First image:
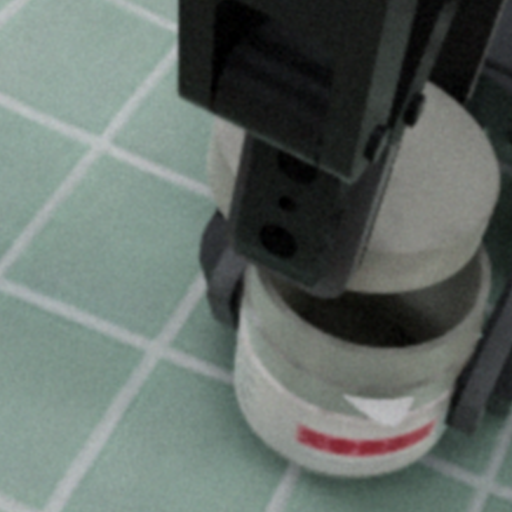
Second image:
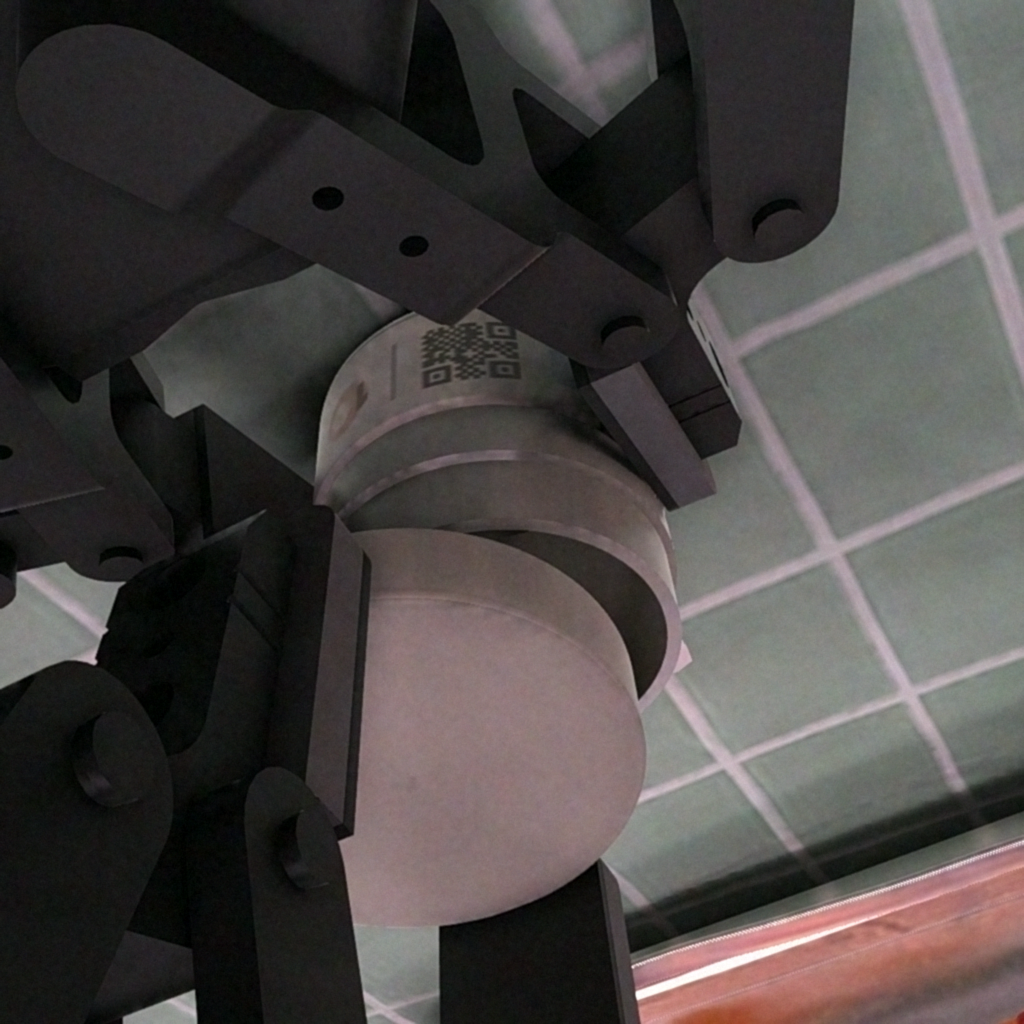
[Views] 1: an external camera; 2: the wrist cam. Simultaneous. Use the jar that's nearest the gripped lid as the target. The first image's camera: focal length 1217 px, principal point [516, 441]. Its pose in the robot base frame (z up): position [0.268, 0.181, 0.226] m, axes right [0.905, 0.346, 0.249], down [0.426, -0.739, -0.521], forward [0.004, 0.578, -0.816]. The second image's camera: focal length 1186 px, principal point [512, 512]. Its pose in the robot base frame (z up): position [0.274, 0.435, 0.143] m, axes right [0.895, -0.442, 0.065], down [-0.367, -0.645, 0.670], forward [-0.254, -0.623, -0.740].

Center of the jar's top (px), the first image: [375, 258]
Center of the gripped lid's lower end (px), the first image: [349, 188]
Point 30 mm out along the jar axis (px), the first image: [402, 146]
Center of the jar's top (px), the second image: [497, 654]
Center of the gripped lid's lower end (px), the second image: [408, 708]
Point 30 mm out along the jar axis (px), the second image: [514, 871]
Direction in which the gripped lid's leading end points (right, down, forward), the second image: [-0.06, -0.58, 0.81]
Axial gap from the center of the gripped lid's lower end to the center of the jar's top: 8.5 mm
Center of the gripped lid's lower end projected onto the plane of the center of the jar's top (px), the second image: [408, 653]
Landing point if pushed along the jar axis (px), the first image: [343, 218]
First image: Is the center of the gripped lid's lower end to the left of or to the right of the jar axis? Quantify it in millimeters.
7.5 mm left
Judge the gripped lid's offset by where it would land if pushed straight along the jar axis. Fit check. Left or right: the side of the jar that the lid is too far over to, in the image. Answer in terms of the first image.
Left
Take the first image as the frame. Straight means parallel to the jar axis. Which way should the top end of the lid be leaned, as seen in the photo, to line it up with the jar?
Left
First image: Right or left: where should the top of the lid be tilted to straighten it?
left
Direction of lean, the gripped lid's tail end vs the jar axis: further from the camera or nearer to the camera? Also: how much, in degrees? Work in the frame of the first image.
5° further
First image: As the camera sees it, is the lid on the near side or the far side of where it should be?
the far side
